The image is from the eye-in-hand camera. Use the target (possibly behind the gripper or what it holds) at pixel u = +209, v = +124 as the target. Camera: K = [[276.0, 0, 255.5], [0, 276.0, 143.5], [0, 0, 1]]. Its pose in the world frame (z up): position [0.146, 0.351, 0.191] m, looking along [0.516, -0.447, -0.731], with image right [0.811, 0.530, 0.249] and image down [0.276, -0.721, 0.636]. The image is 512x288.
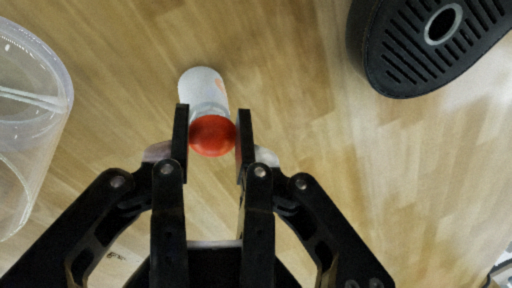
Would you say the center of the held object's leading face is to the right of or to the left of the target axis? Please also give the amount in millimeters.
1 mm right
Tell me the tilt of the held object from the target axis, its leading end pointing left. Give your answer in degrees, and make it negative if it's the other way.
-7
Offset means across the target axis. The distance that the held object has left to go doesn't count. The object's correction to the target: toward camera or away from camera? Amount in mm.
Away from camera, 2 mm.
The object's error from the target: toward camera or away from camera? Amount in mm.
Toward camera, 2 mm.
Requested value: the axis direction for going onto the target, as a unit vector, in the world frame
[0.00, 0.00, -1.00]
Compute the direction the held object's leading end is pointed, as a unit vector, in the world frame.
[0.10, 0.08, -0.99]
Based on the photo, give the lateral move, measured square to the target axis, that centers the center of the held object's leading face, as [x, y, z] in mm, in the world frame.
[0.3, -1.8, 0.0]
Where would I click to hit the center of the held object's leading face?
[212, 134]
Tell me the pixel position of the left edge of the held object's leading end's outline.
[187, 137]
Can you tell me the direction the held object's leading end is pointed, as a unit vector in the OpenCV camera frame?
[-0.13, -0.66, 0.74]
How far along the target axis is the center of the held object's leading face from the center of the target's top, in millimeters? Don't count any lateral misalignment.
12 mm
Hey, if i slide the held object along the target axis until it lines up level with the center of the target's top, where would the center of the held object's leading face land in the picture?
[210, 122]
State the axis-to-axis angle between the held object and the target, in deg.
7
